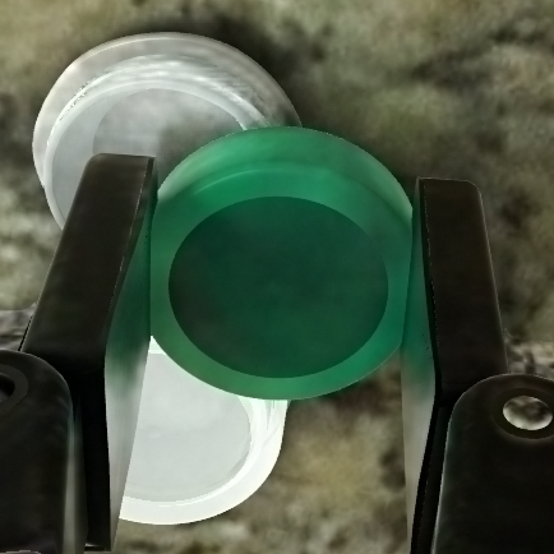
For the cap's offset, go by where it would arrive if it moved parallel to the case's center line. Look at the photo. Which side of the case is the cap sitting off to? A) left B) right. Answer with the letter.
B
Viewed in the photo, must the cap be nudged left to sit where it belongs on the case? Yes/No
Yes
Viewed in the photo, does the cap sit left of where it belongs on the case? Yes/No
No
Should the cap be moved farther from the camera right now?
No
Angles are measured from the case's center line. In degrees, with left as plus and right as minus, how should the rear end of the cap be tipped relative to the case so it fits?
+3.0°
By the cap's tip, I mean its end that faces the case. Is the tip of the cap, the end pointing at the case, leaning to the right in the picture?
No
